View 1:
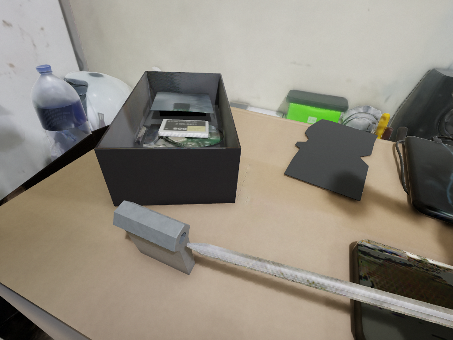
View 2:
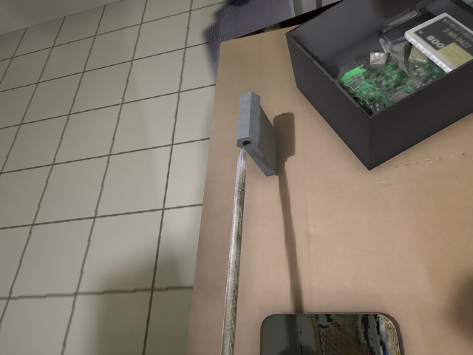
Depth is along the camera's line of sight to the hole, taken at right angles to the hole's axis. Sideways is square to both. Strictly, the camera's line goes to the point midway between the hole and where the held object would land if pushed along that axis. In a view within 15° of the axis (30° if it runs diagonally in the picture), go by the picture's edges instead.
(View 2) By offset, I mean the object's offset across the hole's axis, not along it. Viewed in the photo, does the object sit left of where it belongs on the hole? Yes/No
Yes

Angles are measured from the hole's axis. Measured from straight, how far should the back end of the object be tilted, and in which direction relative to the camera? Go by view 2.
9°, away from the camera

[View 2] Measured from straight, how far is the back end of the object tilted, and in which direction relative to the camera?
9°, toward the camera

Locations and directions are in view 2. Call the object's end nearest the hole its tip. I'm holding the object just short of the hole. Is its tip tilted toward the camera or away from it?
Away from the camera.
